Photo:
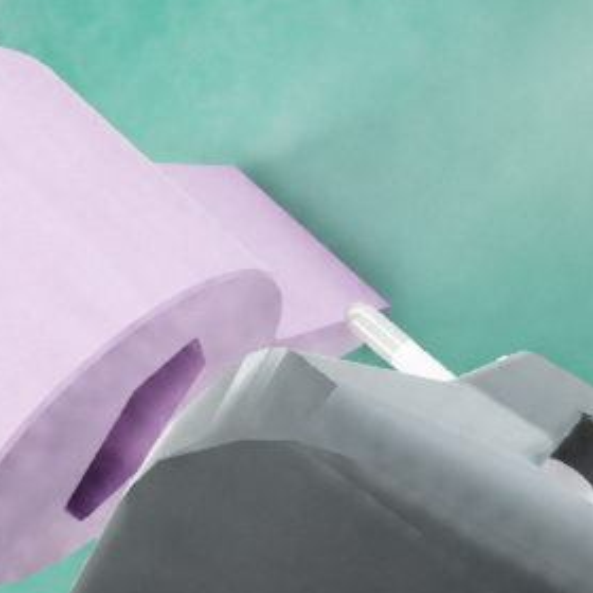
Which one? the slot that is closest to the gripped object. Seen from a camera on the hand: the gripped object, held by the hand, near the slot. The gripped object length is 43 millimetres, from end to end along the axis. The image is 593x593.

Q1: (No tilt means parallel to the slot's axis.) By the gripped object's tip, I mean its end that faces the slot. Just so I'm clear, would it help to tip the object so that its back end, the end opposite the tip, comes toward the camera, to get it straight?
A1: No
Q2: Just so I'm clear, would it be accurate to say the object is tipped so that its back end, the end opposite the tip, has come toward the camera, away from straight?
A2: Yes
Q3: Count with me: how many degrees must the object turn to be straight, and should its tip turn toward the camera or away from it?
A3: 7.0 degrees, toward the camera.
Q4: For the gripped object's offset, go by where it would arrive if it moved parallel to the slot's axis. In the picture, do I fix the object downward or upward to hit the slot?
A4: Fix it downward in the picture.
